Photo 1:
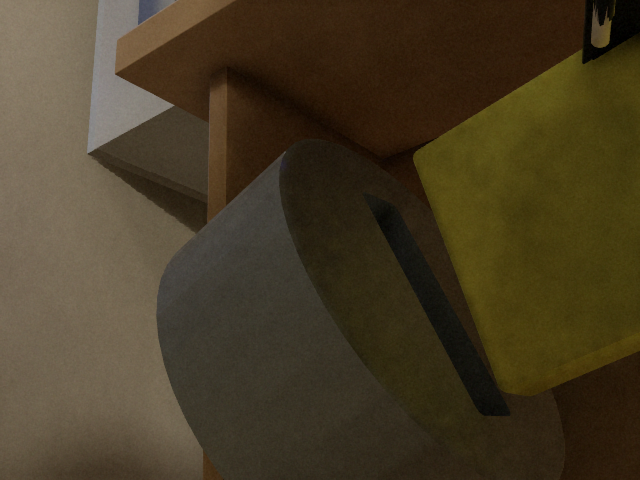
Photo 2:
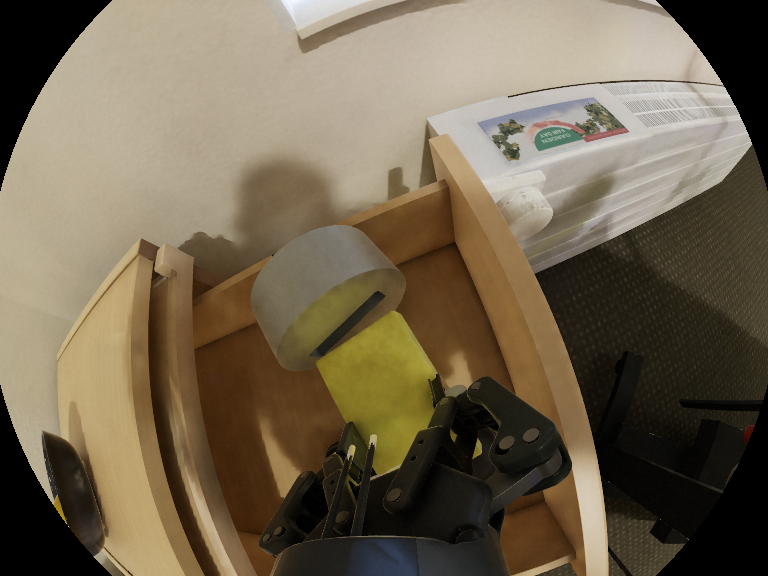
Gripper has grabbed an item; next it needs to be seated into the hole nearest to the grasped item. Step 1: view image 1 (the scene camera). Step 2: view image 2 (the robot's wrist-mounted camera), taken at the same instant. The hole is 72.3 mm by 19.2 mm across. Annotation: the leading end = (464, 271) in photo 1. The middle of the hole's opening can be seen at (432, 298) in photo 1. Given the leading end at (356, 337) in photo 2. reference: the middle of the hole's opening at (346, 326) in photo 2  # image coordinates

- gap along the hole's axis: 11.5 mm
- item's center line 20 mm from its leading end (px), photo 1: (531, 237)
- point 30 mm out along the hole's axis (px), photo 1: (520, 232)
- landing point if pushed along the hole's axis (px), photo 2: (347, 325)
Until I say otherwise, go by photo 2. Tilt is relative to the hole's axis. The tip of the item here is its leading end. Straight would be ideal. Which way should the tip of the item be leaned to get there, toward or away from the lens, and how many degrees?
Away from the lens, 5°
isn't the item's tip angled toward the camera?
yes
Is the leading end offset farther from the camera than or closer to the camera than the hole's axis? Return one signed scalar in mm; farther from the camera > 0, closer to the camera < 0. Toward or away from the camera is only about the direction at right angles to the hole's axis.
0.1
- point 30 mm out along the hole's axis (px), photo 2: (370, 358)
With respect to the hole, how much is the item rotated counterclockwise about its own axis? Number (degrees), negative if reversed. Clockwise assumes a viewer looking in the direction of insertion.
-1
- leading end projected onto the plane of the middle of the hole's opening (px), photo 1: (432, 296)
